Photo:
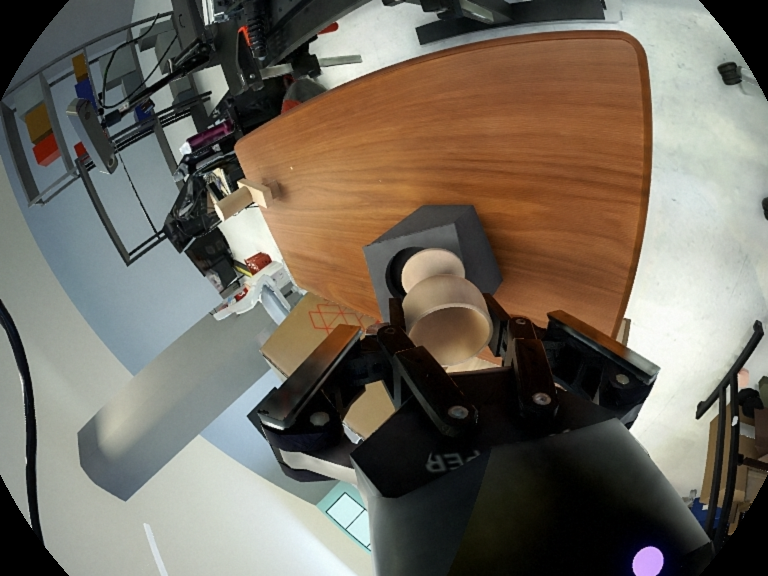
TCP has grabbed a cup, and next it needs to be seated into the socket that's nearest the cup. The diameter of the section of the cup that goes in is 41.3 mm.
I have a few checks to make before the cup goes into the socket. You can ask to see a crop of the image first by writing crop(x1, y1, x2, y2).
crop(330, 190, 510, 370)
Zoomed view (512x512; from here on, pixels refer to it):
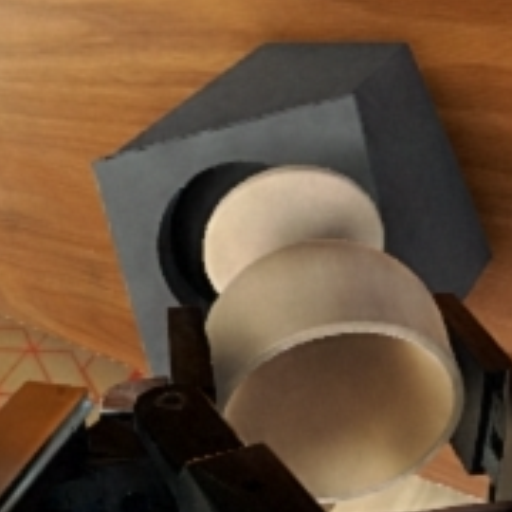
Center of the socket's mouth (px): (244, 248)
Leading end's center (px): (292, 241)
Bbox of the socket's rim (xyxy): [157, 161, 332, 333]
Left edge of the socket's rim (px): (157, 245)
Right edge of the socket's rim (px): (332, 252)
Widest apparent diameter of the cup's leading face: 178 px
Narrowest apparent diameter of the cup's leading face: 145 px
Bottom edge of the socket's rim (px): (242, 333)
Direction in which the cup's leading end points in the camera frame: [-0.02, -0.59, 0.80]

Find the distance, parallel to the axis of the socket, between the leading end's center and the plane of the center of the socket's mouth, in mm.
Unclear when looking along the axis: probably 0 to 21 mm. A look from the side would help.
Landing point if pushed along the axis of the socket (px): (294, 228)
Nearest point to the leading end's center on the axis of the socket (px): (238, 263)
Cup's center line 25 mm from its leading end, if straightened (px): (290, 263)

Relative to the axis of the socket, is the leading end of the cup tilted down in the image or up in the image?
Up

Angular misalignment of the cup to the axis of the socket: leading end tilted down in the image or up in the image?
Up

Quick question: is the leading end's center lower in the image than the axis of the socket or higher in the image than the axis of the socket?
Higher

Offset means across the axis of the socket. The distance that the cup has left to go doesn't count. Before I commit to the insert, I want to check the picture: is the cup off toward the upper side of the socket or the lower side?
It's off toward the upper side in the picture.

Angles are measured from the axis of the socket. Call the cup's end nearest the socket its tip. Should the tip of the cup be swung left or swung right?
It should be swung right.

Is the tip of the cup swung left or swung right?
It's swung left.

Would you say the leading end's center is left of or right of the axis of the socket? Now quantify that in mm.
Right, 12.4 mm

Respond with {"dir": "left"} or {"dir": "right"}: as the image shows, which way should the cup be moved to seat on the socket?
{"dir": "left"}
